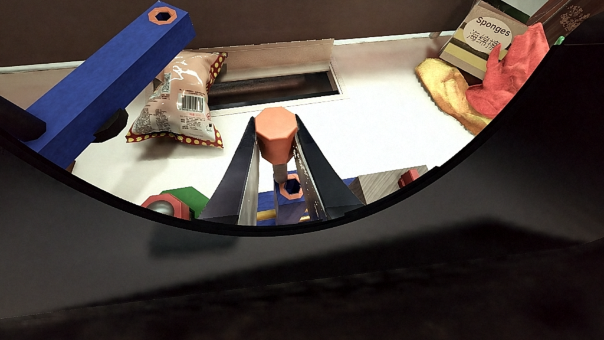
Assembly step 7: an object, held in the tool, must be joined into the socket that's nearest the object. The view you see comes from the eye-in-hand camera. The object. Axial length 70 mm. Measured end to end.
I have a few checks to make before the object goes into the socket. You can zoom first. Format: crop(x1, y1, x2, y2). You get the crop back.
crop(230, 130, 330, 230)
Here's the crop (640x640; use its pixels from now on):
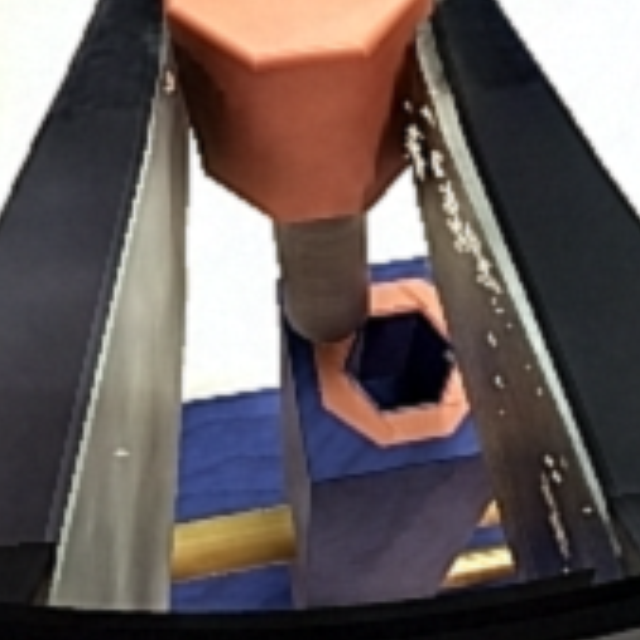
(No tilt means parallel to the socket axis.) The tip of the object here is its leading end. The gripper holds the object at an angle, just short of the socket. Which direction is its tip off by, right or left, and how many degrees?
Right, 4 degrees
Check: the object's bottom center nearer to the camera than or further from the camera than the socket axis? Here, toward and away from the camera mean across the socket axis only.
Further
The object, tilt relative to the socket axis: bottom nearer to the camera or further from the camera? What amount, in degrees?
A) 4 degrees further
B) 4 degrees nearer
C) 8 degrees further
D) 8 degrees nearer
B
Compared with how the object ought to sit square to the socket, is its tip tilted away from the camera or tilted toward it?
Toward it
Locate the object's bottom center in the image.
[329, 320]
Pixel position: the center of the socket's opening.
[401, 359]
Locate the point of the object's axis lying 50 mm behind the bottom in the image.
[307, 92]
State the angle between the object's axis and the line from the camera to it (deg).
24 degrees
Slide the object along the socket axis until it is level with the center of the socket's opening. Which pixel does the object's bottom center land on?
[329, 322]
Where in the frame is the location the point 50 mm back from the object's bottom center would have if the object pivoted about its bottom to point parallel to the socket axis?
[342, 129]
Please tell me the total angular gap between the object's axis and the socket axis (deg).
5 degrees
